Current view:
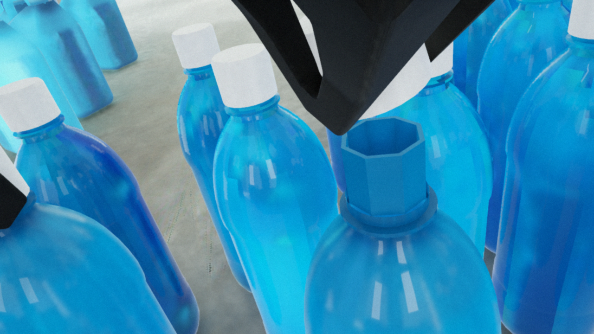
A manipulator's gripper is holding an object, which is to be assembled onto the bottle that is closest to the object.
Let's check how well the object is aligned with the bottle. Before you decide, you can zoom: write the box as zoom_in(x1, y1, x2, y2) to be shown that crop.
zoom_in(290, 30, 480, 220)
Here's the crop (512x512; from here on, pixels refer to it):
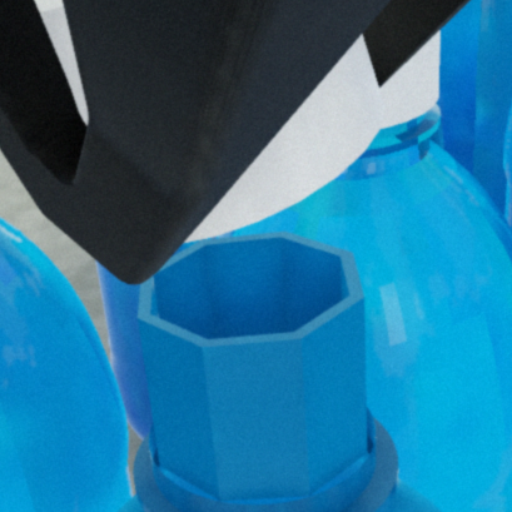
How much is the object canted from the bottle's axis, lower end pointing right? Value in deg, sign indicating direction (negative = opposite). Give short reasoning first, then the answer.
Lower end at (231, 156)
10 mm back along its center line: (196, 69)
If it were straight, that would be at (223, 61)
The difference has a component of 27.2 px left
At about 10.47 px/mm, that's 27.2 / 10.47 = 2.6 mm
Its tail end leans asin(2.6 / 10) = 15° that way, so its lower end points right
Answer: 15
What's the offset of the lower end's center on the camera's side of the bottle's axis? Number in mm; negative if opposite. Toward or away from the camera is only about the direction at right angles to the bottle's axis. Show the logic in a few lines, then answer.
Lower end at (231, 156), bottle at (246, 284)
Gap along the axis ≈ 15.3 mm
Pushed straight on, it lands at (243, 285)
Its miss has a component of 0.6 px toward the camera
Scale that way ≈ 4.53 px/mm
Offset = 0.6 / 4.53 = 0.1 mm
Answer: 0.1
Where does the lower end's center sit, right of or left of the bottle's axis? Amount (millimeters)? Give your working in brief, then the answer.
Lower end at (231, 156), bottle at (246, 284)
Gap along the axis ≈ 15.3 mm
Pushed straight on, it lands at (243, 285)
Its miss has a component of 3.5 px left
Scale that way ≈ 9.3 px/mm
Offset = 3.5 / 9.3 = 0.4 mm
Answer: 0.4 mm left
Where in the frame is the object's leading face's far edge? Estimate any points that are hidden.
(225, 99)
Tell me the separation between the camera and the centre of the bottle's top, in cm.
12.0 cm
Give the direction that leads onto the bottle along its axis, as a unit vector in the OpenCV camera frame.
[0.19, 0.82, 0.53]
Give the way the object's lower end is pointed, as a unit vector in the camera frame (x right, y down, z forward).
[0.44, 0.75, 0.49]
